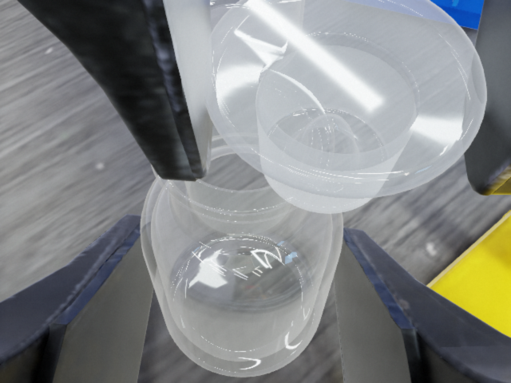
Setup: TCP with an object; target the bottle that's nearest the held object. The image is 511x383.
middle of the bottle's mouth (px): (240,131)
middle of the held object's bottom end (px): (324,157)
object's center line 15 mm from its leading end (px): (336,99)
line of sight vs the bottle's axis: 37.7 degrees
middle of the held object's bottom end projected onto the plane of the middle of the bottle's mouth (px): (322,163)
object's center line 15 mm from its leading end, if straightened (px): (335,97)

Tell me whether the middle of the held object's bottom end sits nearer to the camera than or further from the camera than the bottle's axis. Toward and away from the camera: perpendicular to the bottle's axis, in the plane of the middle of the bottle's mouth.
nearer

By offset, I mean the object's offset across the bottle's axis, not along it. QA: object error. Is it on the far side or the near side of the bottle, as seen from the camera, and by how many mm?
Near side, 5 mm

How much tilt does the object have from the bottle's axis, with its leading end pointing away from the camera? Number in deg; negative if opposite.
1.0
